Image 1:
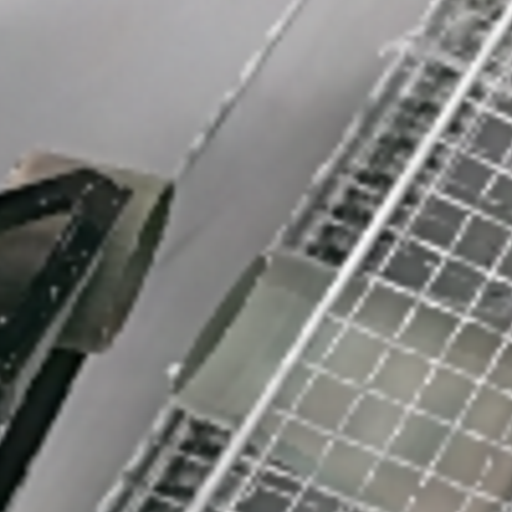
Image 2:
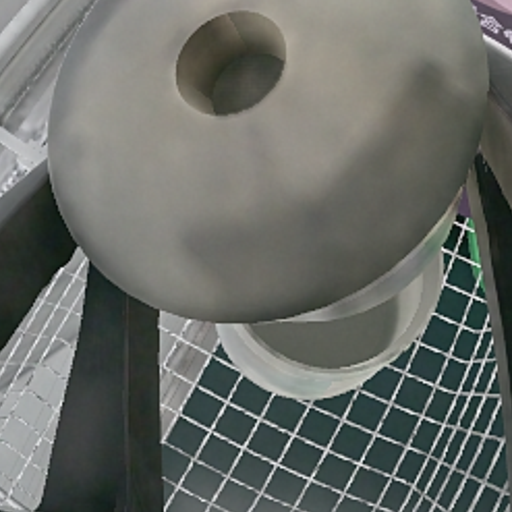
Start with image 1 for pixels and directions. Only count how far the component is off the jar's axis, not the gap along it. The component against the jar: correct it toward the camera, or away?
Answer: toward the camera
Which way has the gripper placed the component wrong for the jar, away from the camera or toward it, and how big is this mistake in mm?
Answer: Away from the camera, 11 mm.
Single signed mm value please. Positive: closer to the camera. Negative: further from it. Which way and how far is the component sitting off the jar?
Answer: -11
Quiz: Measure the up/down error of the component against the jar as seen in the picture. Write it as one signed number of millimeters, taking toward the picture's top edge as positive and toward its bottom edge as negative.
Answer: +5 mm
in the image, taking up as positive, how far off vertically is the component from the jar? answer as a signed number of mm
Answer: +5 mm
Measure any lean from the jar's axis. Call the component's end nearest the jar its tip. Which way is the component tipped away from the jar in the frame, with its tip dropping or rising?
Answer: rising
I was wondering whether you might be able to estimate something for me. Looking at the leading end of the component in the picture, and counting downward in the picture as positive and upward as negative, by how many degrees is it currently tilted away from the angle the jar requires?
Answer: -12°
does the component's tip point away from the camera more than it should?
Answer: no
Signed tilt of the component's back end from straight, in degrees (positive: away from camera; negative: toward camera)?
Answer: +11°
